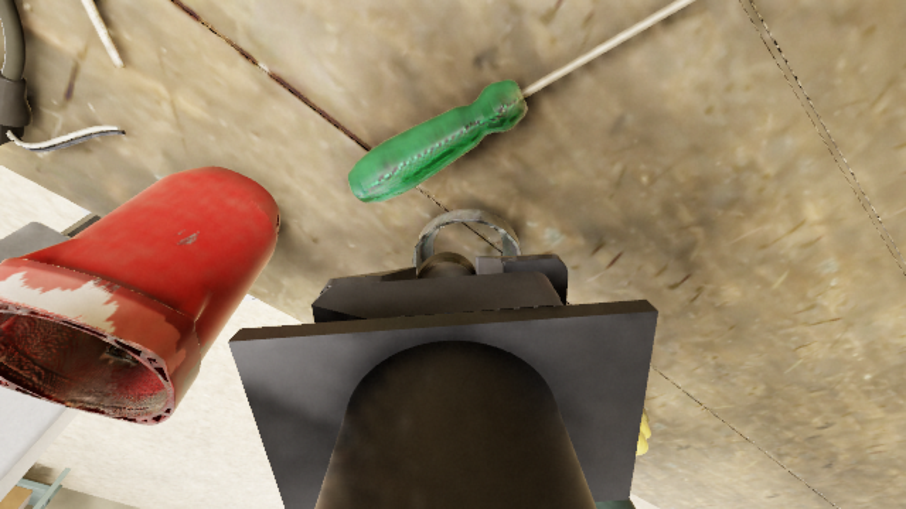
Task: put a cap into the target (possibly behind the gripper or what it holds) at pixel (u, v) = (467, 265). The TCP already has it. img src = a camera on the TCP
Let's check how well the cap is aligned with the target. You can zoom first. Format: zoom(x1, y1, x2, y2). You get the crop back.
zoom(320, 160, 540, 380)
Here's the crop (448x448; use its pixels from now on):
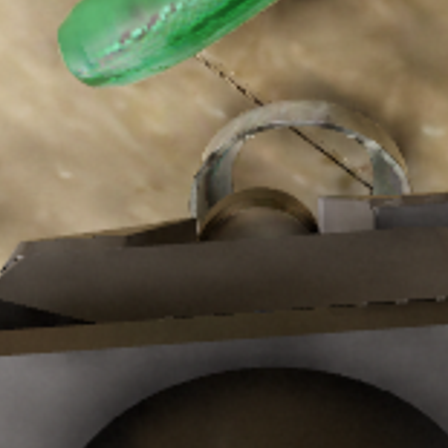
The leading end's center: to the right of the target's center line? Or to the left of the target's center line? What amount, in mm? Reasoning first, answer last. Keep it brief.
Leading end at x=259, y=243, target at x=301, y=215
Gap along the axis ≈ 17.6 mm
Pushed straight in, it lands at x=264, y=201
Its miss has a component of 37.9 px to the left
Scale that way ≈ 3.6 px/mm
Offset = 37.9 / 3.6 = 10.5 mm
Final answer: Left, 10.5 mm
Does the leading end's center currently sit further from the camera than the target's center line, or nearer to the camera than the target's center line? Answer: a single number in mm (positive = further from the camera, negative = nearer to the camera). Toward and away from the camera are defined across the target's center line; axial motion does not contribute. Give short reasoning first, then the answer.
Leading end at x=259, y=243, target at x=301, y=215
Gap along the axis ≈ 17.6 mm
Pushed straight in, it lands at x=264, y=201
Its miss has a component of 11.5 px nearer to the camera
Scale that way ≈ 2.77 px/mm
Offset = 11.5 / 2.77 = 4.2 mm
Final answer: -4.2
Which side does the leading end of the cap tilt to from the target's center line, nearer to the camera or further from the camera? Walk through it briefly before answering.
If it were straight, the cap would be seen about 42° from end-on
It's seen about 24° from end-on
Its back end leans 42 - 24 = 18° nearer to the camera, so its leading end points further from the camera
Final answer: Further
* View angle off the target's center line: 40°
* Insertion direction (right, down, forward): [0.06, -0.62, 0.79]
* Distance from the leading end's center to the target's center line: 11.3 mm
